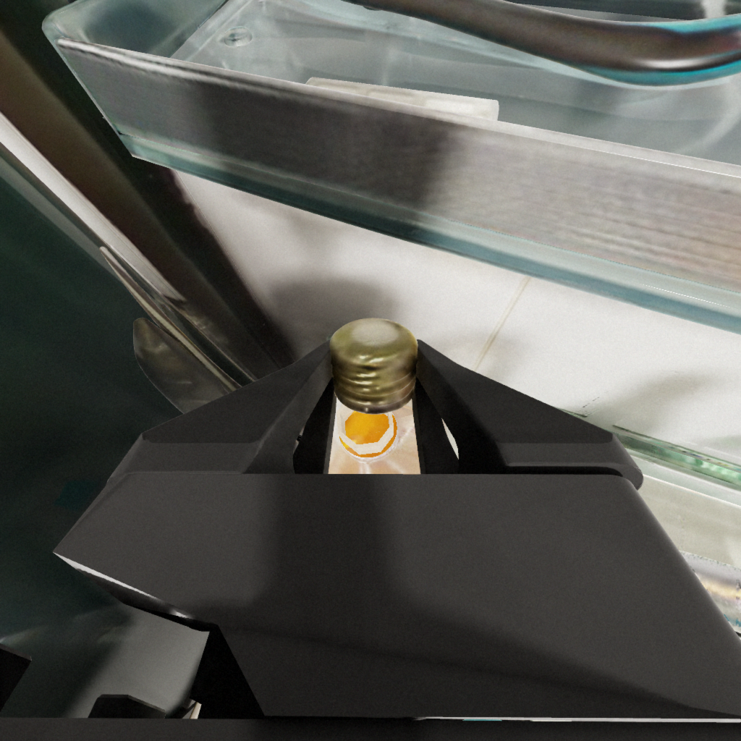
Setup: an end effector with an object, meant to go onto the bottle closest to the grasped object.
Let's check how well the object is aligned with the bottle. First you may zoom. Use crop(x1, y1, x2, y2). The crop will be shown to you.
crop(310, 340, 480, 510)
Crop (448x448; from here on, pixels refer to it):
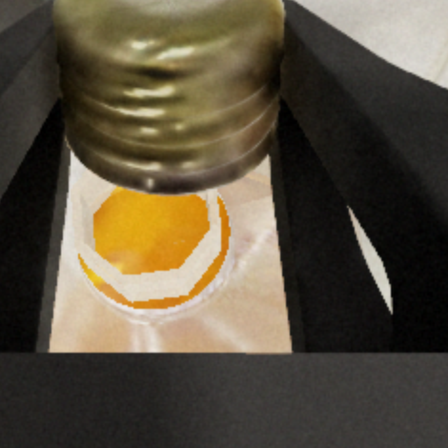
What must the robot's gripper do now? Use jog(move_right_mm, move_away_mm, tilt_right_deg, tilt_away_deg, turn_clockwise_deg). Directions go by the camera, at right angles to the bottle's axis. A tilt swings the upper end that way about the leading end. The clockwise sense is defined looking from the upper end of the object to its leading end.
jog(-6.0, -6.3, -8, -24, 0)
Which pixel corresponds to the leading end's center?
[170, 114]
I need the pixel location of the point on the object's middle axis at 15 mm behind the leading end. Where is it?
[171, 24]
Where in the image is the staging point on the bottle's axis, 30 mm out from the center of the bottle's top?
[126, 139]
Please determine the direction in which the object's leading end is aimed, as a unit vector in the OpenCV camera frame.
[0.00, 0.75, 0.66]
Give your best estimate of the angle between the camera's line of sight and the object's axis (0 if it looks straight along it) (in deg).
47°
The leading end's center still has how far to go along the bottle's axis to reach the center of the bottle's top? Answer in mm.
19 mm
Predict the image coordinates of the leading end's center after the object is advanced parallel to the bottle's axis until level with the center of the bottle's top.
[176, 160]
